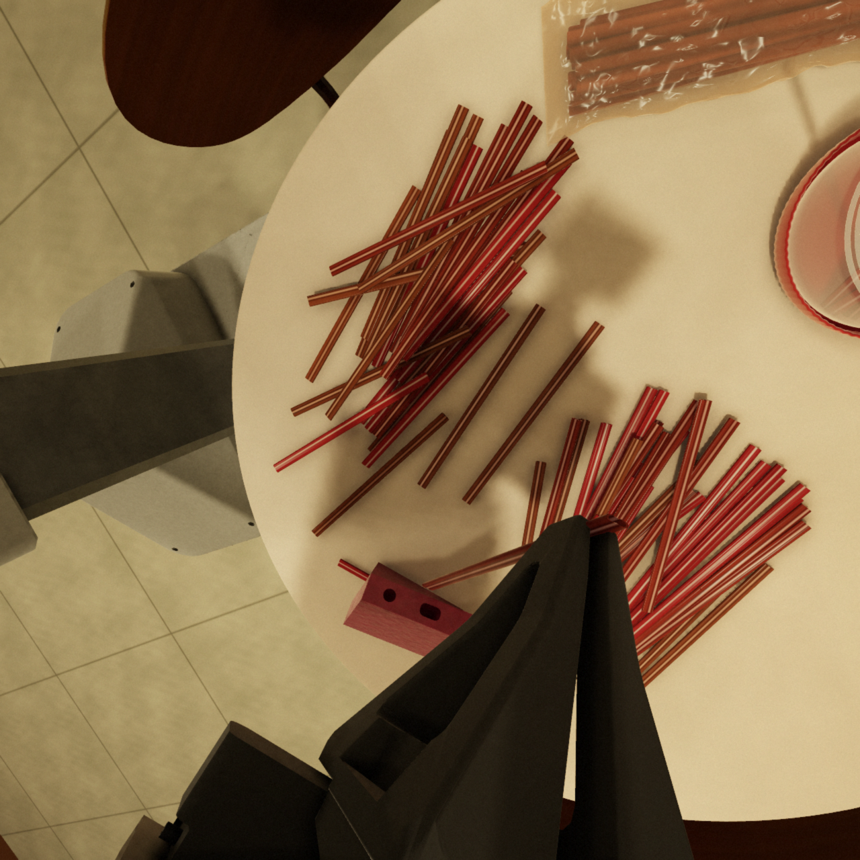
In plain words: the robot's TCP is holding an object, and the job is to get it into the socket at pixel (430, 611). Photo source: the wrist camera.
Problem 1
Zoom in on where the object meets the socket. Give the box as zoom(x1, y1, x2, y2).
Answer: zoom(380, 570, 480, 670)
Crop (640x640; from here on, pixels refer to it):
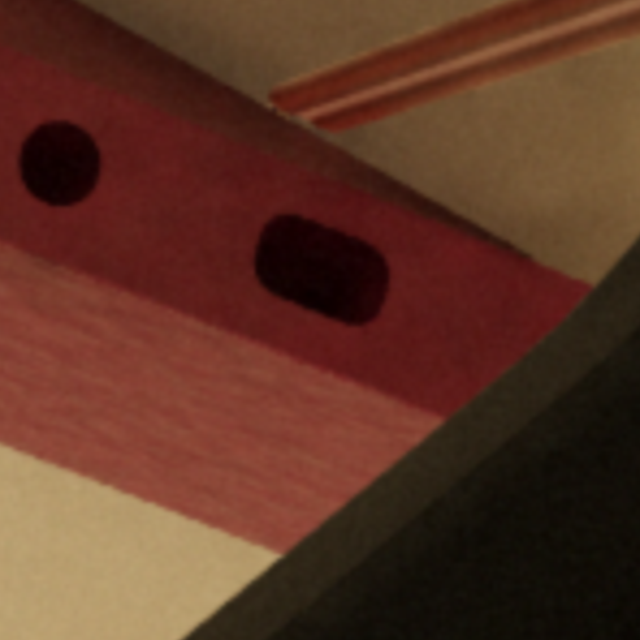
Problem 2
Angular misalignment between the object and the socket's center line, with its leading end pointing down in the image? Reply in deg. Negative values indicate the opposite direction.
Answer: -8
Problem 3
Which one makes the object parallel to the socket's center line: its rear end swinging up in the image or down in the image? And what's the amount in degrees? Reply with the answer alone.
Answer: up, 8°
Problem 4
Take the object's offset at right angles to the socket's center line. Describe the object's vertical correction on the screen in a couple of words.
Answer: Move it down
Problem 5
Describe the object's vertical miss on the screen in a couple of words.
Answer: Too far up
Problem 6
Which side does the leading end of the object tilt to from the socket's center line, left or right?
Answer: left
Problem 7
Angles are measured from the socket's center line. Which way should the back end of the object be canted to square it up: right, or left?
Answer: It should be canted left.
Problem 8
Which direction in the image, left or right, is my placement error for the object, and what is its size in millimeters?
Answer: Left, 8.2 mm
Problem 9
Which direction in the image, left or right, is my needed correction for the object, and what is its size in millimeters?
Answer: Right, 8.2 mm
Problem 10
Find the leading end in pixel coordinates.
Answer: [306, 108]
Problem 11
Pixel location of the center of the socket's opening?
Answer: [322, 269]
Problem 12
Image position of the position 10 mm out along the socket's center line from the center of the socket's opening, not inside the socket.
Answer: [362, 238]
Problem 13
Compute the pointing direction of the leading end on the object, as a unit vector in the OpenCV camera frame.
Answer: [-0.34, 0.40, 0.85]
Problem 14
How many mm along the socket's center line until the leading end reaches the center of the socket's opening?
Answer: 22.7 mm
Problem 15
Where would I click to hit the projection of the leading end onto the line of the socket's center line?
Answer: [418, 195]
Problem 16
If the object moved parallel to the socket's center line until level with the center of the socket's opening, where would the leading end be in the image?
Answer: [219, 188]
